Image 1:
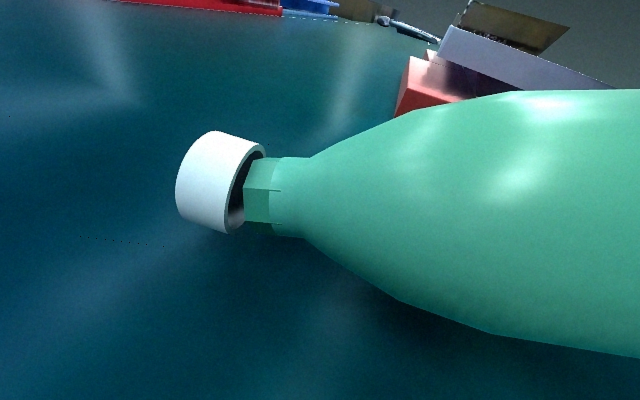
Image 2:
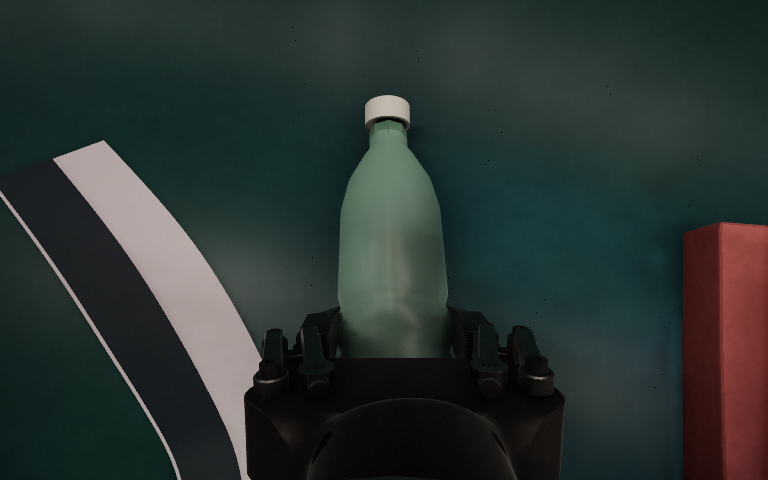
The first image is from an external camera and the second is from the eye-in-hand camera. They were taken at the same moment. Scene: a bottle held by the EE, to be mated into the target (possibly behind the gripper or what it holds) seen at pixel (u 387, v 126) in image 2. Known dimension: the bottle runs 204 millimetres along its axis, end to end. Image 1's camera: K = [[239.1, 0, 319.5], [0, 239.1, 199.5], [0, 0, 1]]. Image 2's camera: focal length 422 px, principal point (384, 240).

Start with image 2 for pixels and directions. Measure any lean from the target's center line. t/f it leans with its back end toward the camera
true
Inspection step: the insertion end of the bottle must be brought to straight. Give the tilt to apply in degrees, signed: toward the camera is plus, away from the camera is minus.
17°
